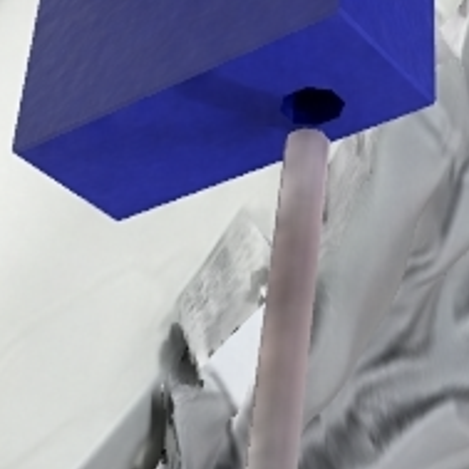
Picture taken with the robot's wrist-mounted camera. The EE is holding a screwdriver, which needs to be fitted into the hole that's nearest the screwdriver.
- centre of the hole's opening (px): (312, 106)
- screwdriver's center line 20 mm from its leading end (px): (286, 302)
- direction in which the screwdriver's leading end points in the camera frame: [0.16, -0.81, 0.56]
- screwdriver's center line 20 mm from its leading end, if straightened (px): (299, 312)
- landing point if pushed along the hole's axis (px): (308, 119)

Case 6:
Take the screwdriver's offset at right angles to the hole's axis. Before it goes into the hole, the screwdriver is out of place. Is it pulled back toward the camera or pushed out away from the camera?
Pushed out

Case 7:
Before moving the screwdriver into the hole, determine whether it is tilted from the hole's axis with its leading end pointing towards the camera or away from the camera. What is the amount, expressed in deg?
5° away

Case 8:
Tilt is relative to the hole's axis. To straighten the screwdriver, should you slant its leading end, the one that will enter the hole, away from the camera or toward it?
toward

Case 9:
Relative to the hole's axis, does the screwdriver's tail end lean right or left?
left

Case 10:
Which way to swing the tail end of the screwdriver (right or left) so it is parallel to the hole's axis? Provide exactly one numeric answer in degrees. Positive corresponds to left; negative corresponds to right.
-4

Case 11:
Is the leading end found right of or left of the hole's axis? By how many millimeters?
0 mm
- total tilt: 6°
